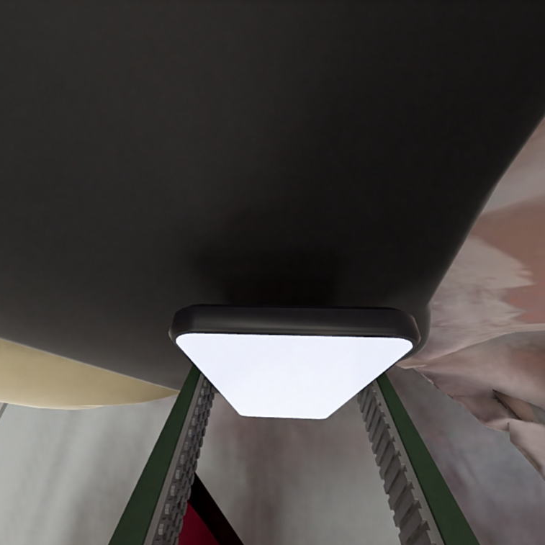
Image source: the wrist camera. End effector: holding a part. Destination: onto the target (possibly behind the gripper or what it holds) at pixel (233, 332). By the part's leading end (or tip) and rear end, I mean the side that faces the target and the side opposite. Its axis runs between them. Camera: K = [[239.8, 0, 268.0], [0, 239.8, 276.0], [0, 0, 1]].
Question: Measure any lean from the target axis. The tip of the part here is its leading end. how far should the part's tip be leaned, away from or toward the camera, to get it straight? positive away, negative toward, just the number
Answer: +2°
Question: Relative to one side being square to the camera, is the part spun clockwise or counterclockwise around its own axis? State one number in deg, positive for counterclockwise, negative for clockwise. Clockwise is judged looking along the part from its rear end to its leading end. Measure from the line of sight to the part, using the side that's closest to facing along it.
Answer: -1
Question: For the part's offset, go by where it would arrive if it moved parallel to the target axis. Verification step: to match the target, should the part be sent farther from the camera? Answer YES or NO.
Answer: YES
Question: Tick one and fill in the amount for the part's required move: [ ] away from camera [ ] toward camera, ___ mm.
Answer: Away from camera, 18.9 mm
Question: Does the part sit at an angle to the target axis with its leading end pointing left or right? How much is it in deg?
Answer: Right, 3 deg
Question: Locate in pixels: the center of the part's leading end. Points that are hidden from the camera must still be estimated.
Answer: [285, 379]
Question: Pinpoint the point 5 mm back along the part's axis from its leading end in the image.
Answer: [285, 389]
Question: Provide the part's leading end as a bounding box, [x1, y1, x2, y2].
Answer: [167, 300, 423, 406]
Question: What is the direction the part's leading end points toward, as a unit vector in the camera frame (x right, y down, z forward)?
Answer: [0.04, -0.80, 0.60]
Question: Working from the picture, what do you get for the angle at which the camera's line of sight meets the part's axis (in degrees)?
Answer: 76 deg
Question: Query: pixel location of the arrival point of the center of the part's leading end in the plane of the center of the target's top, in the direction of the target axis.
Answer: [281, 319]
